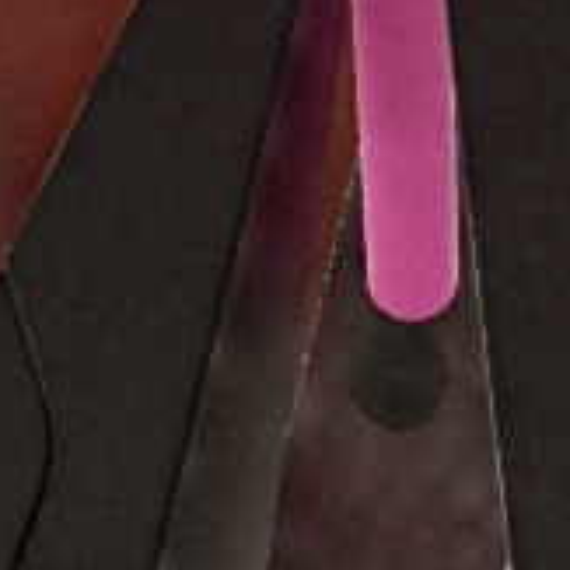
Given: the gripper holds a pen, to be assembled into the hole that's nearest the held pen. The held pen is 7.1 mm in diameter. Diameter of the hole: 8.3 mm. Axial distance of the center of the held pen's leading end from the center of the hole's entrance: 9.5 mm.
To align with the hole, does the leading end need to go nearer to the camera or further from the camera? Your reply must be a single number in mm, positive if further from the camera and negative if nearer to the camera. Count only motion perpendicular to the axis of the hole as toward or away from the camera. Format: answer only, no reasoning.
-3
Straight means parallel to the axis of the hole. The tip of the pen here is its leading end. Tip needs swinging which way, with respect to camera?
Away from the camera.
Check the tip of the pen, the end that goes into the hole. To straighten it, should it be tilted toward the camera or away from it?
Away from it
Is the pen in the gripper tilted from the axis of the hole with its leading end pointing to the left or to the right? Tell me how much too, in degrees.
right, 11.3 degrees
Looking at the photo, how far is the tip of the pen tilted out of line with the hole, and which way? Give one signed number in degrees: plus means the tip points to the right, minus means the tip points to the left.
11.3°
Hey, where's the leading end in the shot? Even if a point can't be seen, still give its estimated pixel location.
(413, 276)
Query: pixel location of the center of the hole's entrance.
(397, 372)
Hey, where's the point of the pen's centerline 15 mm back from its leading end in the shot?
(407, 136)
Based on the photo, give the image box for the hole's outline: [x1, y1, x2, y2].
[347, 318, 447, 430]
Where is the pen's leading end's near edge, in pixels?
(400, 319)
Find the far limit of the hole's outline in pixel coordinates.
(410, 319)
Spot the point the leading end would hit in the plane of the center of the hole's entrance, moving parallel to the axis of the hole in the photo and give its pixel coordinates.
(398, 336)
